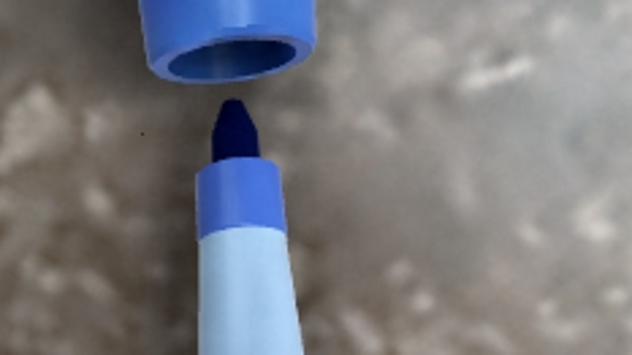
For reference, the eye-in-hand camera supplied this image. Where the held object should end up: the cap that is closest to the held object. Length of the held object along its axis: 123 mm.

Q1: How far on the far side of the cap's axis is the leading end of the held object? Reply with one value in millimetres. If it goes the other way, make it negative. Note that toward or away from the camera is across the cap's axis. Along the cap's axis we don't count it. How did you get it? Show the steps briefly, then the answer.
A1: Leading end at [232, 101], cap at [231, 61]
Gap along the axis ≈ 2.9 mm
Pushed straight in, it lands at [229, 67]
Its miss has a component of 5.5 px away from the camera
Scale that way ≈ 3.12 px/mm
Offset = 5.5 / 3.12 = 1.8 mm
Final answer: 1.8

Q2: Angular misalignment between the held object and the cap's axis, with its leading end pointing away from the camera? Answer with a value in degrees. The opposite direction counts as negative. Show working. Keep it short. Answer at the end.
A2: If it were straight, the held object would be seen about 78° from end-on
It's seen about 62° from end-on
Its tail end leans 78 - 62 = 16° towards the camera, so its leading end points away from the camera
Final answer: 16

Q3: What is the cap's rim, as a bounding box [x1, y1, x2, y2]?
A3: [168, 39, 296, 79]

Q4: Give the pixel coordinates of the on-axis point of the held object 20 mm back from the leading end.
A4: [247, 316]

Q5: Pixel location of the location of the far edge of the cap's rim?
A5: [233, 78]

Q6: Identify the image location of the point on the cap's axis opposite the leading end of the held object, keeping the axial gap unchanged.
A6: [234, 96]
